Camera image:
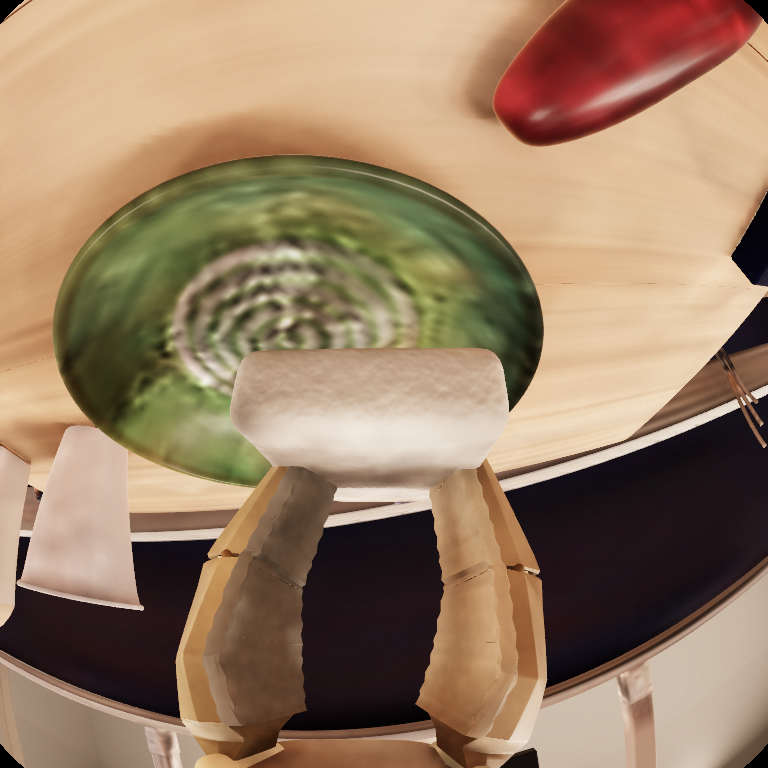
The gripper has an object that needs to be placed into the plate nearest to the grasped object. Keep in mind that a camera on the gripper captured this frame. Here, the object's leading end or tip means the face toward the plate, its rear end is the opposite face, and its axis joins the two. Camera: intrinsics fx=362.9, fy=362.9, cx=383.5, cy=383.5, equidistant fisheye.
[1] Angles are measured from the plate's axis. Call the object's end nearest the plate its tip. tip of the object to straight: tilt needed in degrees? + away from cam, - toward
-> +7.8°
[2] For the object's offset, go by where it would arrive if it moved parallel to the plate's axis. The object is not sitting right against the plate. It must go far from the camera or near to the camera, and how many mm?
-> Far from the camera, by 12.9 mm.
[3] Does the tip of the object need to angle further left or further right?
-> Further left
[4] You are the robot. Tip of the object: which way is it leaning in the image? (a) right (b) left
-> a
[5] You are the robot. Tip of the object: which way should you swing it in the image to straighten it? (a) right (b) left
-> b
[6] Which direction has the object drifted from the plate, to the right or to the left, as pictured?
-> It has drifted to the right.
